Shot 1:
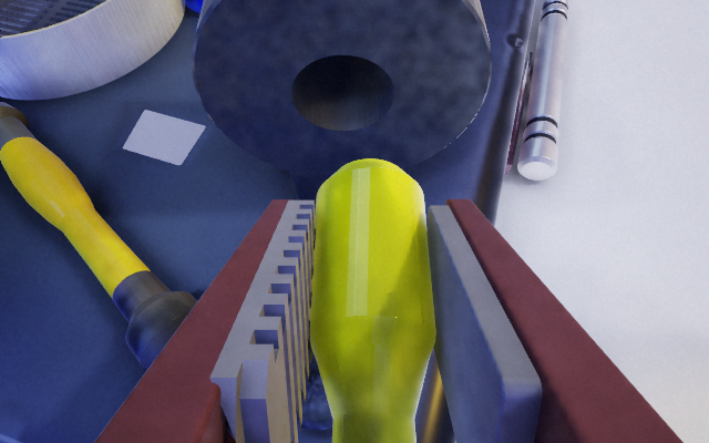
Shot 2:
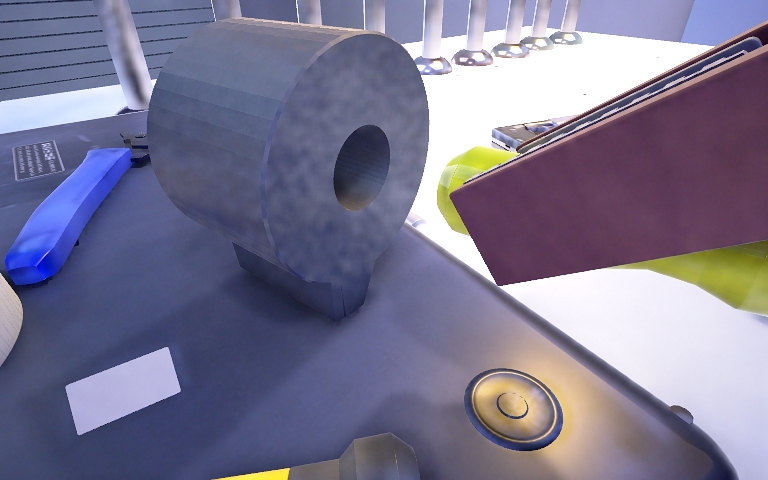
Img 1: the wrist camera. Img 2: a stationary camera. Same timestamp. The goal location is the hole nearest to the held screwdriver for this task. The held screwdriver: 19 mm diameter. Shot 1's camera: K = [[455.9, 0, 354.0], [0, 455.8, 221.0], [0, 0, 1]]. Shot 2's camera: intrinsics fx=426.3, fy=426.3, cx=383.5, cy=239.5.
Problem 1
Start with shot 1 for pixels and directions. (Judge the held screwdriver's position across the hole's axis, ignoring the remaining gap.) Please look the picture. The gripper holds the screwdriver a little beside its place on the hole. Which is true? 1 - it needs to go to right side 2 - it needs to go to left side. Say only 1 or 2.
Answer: 2

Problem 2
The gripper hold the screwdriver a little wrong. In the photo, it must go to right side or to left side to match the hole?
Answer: Left side

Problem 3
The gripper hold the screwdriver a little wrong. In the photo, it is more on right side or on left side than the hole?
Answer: Right side

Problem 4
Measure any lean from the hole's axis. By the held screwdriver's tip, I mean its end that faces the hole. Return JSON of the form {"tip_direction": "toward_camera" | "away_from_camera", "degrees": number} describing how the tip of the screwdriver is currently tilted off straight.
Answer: {"tip_direction": "away_from_camera", "degrees": 3}

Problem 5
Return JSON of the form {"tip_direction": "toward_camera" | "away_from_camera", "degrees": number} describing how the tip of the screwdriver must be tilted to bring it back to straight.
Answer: {"tip_direction": "toward_camera", "degrees": 3}

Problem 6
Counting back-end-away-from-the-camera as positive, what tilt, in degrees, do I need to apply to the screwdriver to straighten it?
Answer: 3 degrees
